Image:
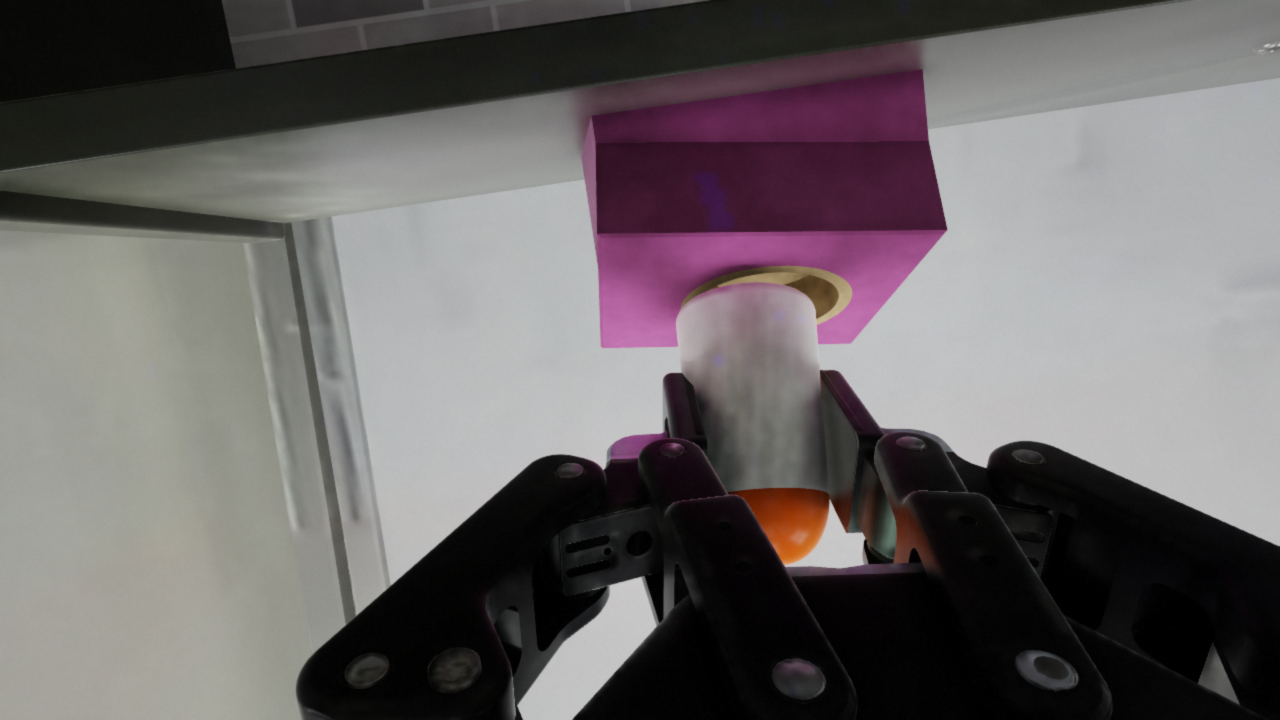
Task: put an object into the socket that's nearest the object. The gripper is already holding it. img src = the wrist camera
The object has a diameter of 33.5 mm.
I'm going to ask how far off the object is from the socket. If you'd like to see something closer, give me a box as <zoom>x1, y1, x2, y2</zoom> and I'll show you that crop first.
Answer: <zoom>530, 190, 920, 580</zoom>
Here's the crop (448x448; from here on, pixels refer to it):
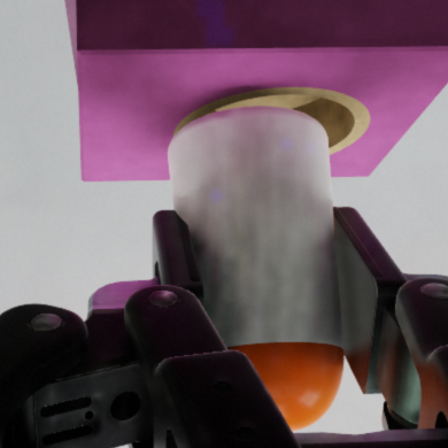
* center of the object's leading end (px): [245, 136]
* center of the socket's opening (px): [269, 132]
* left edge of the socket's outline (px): [187, 141]
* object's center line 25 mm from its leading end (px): [256, 249]
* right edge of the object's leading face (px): [323, 128]
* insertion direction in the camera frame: [-0.03, -0.94, 0.35]
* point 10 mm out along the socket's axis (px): [274, 174]
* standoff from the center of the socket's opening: 4 mm
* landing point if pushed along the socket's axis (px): [244, 120]
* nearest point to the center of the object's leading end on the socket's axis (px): [271, 148]

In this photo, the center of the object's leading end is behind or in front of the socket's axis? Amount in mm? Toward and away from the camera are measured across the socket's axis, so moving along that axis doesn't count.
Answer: in front, 8 mm
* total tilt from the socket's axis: 0.6 degrees
